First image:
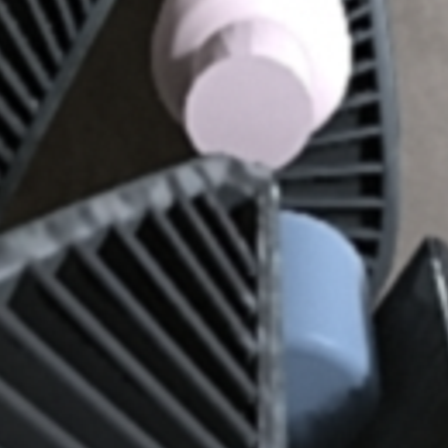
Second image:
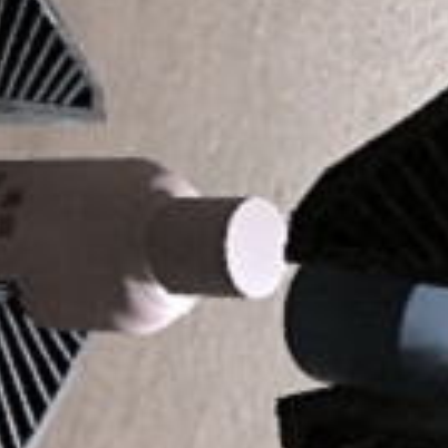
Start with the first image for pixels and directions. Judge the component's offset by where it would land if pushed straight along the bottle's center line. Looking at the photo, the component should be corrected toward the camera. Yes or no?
Yes
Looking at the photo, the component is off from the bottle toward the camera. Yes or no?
No
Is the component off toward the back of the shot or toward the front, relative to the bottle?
Toward the back
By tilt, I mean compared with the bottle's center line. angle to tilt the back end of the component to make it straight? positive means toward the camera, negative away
+10°
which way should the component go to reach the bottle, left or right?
left
